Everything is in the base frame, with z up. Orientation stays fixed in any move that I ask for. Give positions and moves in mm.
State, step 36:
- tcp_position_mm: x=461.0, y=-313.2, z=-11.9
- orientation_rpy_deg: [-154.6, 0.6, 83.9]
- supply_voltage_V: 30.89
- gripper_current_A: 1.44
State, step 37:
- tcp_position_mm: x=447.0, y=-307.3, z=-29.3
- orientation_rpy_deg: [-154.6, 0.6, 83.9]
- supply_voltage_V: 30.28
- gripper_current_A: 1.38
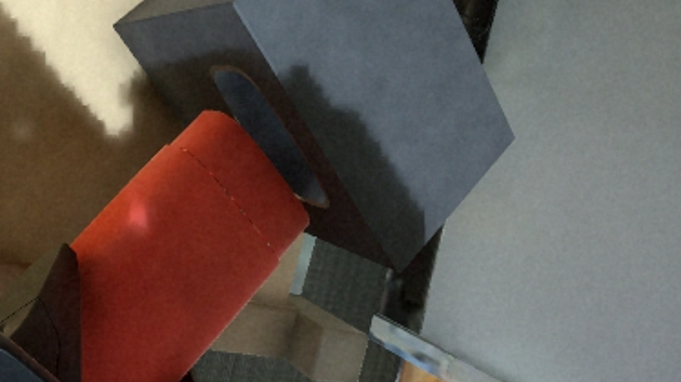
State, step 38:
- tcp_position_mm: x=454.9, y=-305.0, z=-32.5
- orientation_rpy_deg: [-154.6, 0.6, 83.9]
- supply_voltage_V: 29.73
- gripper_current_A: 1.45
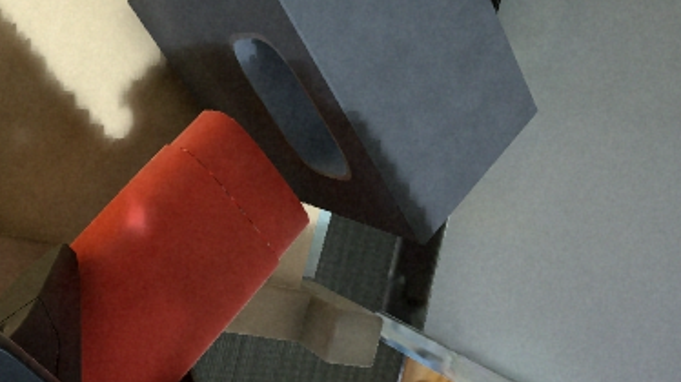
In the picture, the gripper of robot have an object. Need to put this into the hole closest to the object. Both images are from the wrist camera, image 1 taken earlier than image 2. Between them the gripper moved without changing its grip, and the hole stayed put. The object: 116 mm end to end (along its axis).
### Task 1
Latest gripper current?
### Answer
1.45 A

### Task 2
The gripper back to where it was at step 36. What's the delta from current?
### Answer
x=6.1, y=-8.2, z=20.6

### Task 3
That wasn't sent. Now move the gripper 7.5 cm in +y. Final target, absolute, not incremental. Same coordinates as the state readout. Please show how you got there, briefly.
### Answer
Now at x=454.9, y=-305.0, z=-32.5
Move by x=0.0, y=75.0, z=0.0
x: 454.9 + 0.0 = 454.9
y: -305.0 + 75.0 = -230.0
z: -32.5 + 0.0 = -32.5
=> x=454.9, y=-230.0, z=-32.5
